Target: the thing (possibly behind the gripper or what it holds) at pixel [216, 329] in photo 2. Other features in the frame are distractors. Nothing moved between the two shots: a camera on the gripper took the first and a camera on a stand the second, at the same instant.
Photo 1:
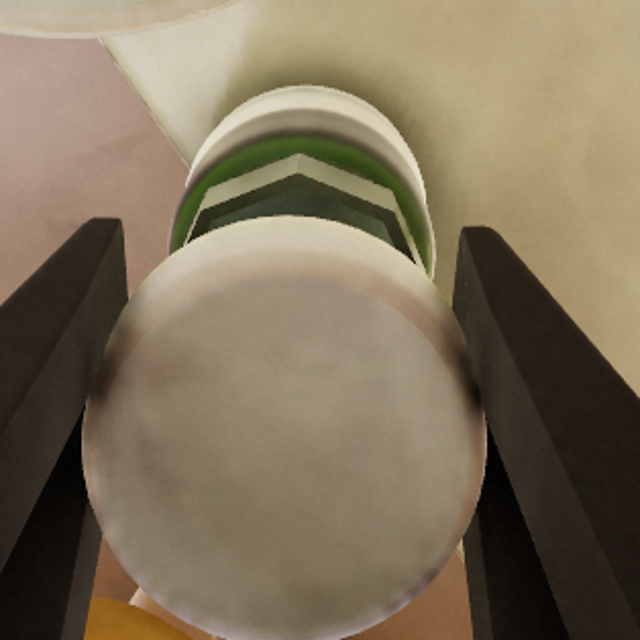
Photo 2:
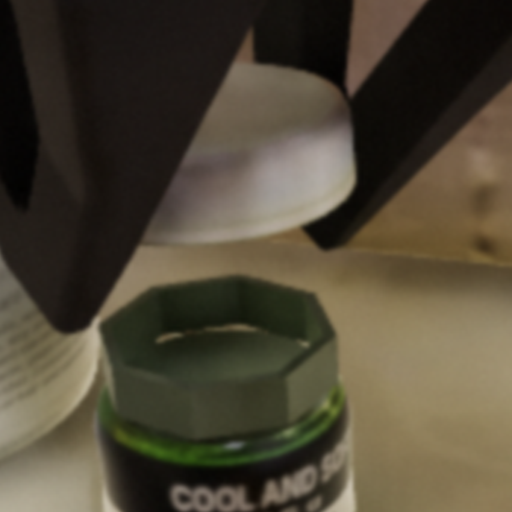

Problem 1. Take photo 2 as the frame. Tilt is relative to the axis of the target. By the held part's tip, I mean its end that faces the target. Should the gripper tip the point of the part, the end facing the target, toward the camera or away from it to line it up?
Away from it
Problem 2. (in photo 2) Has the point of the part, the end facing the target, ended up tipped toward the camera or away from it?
Toward the camera
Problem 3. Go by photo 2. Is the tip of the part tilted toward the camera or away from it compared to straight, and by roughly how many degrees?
Toward the camera, 4°
